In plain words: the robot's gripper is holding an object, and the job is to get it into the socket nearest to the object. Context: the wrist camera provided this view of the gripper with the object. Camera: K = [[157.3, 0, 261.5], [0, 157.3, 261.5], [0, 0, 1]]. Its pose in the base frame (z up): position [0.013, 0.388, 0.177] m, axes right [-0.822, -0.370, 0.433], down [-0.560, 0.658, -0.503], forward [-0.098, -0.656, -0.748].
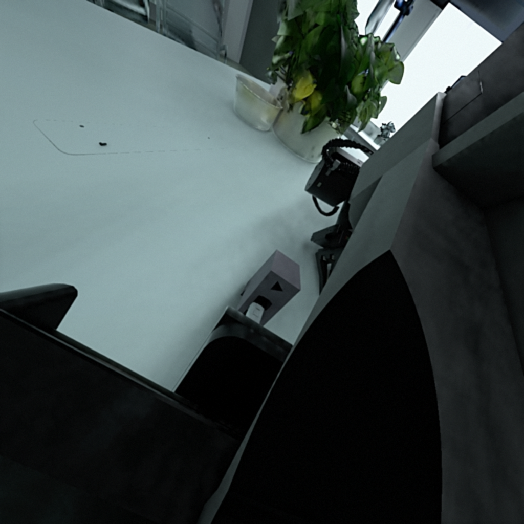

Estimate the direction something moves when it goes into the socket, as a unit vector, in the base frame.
[0.00, -0.93, -0.37]
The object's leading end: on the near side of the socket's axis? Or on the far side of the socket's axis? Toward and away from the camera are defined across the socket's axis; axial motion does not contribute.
Far side
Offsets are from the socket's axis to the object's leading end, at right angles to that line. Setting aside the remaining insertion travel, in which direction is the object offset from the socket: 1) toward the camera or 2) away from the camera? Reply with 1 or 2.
2
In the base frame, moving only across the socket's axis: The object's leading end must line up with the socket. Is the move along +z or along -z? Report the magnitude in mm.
+z, 3.6 mm
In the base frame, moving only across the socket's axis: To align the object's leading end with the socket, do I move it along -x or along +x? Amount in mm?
-x, 2.2 mm
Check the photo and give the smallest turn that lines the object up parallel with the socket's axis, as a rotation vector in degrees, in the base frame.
[13, 0, -1]
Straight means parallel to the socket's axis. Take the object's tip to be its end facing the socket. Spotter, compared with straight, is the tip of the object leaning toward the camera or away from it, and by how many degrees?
Toward the camera, 12°
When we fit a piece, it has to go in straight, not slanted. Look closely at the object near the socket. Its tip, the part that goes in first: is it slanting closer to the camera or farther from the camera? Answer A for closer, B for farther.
A
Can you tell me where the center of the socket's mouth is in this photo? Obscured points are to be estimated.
(262, 302)
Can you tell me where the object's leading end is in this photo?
(257, 307)
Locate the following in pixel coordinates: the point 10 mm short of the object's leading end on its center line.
(253, 317)
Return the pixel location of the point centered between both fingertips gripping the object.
(249, 328)
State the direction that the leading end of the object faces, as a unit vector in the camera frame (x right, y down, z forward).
[0.29, -0.58, 0.76]
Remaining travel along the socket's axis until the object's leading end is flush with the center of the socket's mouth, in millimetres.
3.6 mm
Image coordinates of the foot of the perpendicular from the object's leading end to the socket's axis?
(262, 305)
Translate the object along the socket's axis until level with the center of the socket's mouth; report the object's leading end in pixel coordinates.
(258, 304)
